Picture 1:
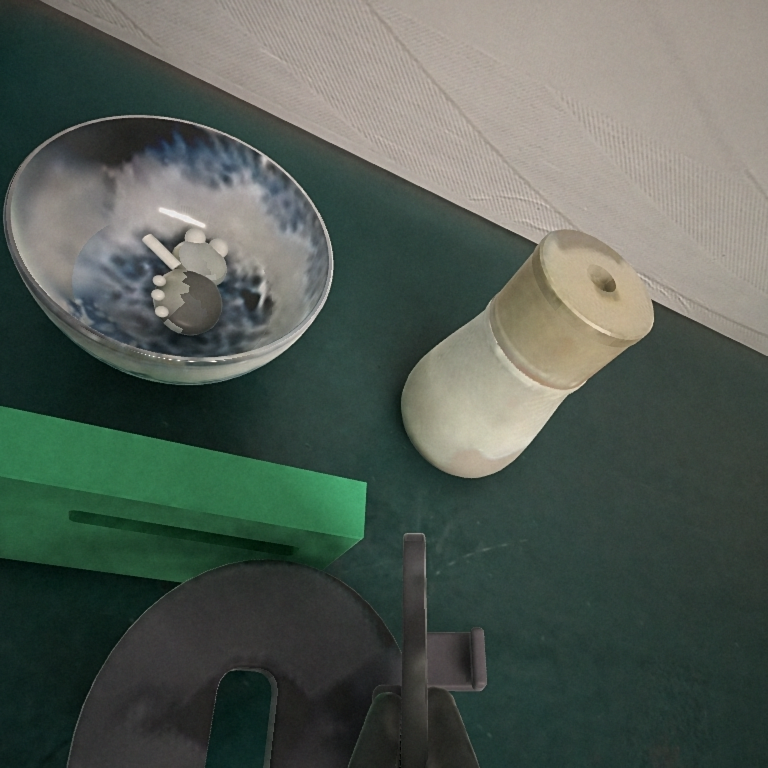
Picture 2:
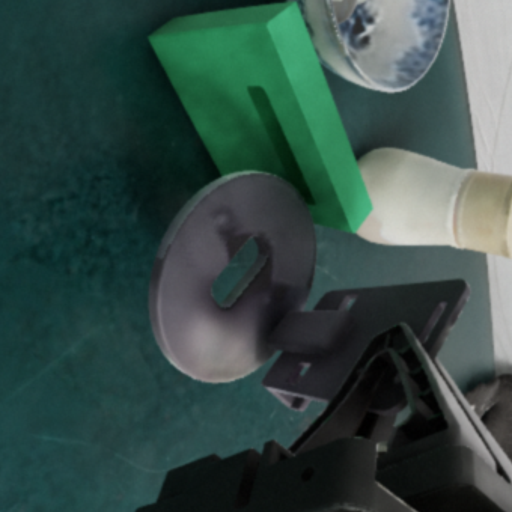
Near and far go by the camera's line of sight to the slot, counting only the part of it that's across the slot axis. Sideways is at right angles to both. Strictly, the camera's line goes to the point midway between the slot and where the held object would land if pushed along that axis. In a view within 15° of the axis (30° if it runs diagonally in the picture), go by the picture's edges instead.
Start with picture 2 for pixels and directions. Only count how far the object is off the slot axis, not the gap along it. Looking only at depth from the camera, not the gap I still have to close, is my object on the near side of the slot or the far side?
It's on the far side.

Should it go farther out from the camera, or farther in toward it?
Farther in toward the camera, 16.6 mm.

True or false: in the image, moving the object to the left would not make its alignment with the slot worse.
True

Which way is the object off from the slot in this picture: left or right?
right
